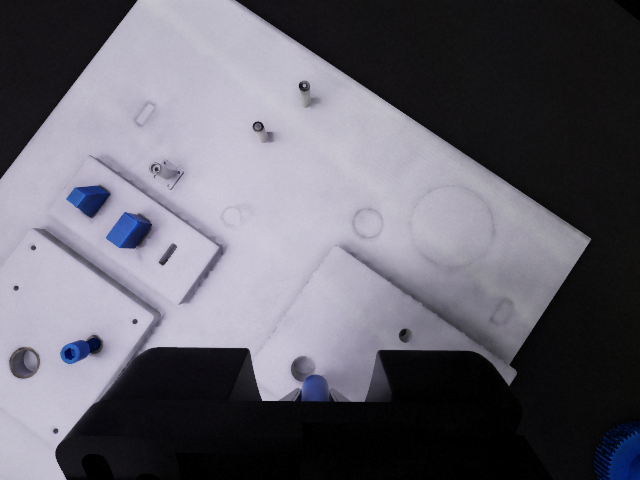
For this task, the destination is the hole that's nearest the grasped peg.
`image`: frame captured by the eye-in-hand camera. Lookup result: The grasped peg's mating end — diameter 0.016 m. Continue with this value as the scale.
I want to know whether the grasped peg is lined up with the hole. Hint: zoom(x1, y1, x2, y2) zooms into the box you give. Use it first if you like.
zoom(260, 340, 360, 440)
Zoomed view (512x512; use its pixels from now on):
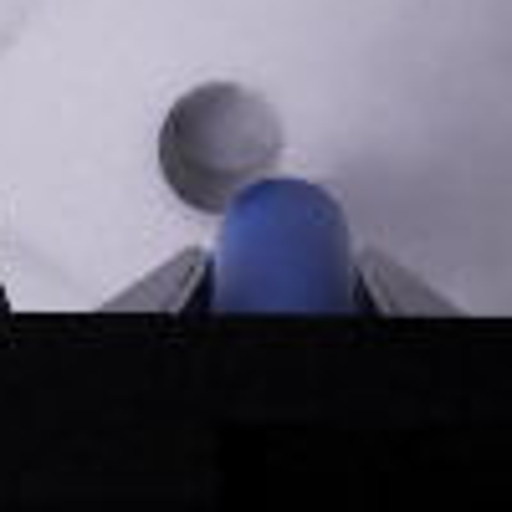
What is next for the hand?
Tilt the grasped peg's rear end 5.6° away from the camera, pivoting on its leading end. Shift the grasped peg 8.5 mm left and 2.7 mm towards the camera. Then push it straight in.
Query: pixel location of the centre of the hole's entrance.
(223, 148)
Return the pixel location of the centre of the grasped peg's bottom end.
(283, 246)
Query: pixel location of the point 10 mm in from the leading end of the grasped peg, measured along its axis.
(282, 280)
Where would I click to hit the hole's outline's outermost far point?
(217, 214)
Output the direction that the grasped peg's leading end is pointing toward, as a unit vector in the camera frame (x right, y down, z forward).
[-0.01, 0.15, 0.99]
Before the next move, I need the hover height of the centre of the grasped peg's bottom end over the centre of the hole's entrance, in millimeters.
19.5
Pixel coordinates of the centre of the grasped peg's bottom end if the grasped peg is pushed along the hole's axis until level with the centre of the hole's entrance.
(286, 176)
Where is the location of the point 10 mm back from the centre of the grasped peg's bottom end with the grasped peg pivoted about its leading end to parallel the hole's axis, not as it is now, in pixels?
(281, 289)
